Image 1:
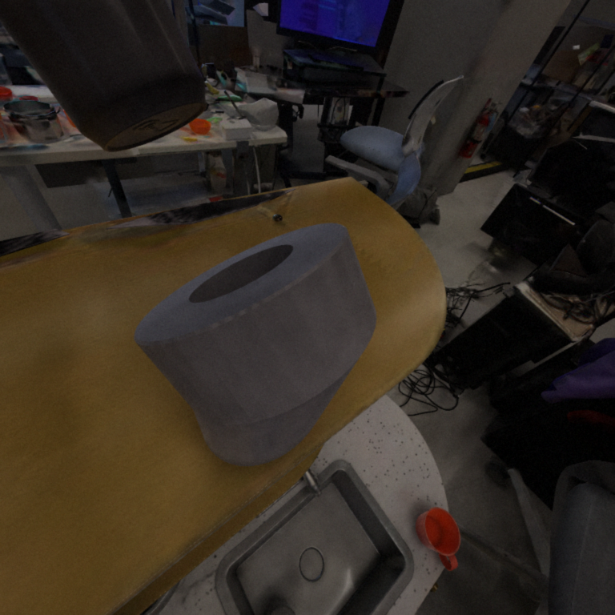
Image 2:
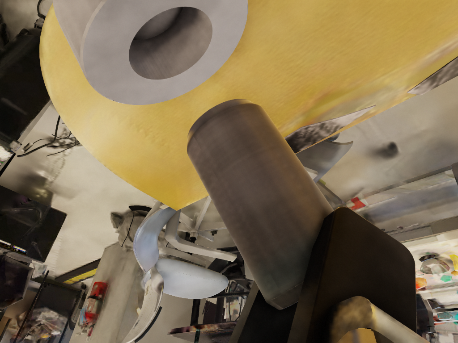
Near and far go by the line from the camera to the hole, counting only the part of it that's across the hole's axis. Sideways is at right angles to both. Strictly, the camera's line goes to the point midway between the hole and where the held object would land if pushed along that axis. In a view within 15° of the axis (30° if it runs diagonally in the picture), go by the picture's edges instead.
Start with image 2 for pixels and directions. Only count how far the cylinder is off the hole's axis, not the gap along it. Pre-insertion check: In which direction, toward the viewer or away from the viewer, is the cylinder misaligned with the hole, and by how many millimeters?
Toward the viewer, 2.2 mm
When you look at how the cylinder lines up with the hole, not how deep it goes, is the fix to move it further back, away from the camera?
Yes
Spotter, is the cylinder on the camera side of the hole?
Yes
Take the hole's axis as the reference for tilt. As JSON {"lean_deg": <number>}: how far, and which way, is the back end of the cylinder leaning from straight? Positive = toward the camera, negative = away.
{"lean_deg": 5}
